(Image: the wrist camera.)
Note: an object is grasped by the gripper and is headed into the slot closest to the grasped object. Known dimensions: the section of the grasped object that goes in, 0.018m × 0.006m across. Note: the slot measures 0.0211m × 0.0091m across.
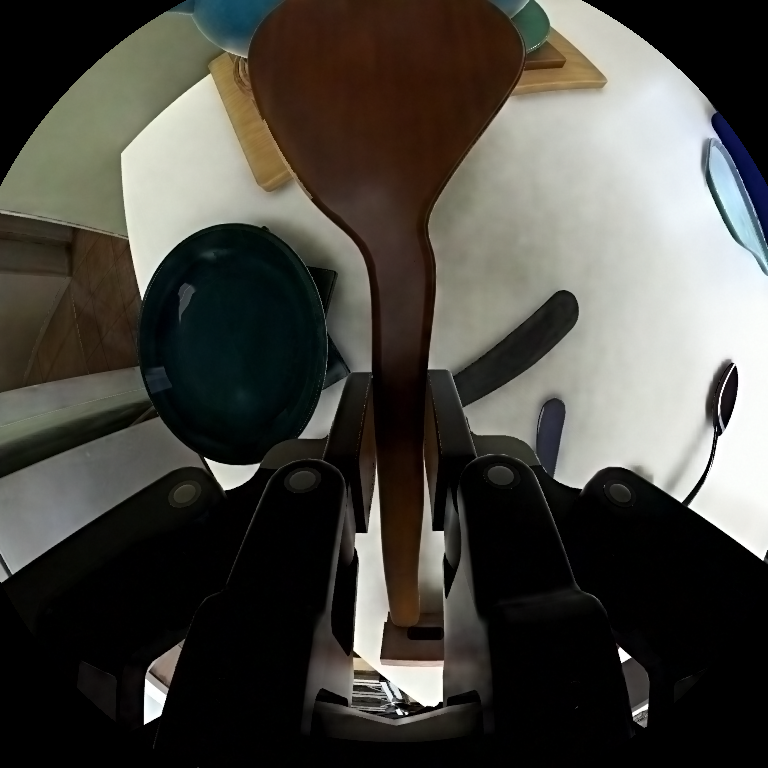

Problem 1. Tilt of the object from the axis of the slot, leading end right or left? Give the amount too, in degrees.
Right, 0.4°

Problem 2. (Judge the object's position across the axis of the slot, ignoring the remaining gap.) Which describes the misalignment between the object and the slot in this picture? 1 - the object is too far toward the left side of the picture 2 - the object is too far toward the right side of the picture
1

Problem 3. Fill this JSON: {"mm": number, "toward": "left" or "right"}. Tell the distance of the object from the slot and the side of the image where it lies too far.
{"mm": 14.9, "toward": "left"}

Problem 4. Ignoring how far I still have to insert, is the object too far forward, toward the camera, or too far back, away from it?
It's too far back.

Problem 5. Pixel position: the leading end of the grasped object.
(405, 623)

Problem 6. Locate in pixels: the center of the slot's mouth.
(425, 633)

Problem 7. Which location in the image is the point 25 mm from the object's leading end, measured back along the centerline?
(405, 612)

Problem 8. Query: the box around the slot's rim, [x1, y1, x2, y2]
[410, 627, 441, 639]

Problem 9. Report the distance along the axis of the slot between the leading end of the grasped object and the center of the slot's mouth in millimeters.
Hard to tell at this size: roughly 0 to 3 mm. A closer look would help.

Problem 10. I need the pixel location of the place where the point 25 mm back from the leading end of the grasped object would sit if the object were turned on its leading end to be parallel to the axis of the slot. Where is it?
(405, 611)

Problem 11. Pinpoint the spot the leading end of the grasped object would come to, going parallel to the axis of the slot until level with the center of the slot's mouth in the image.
(405, 623)
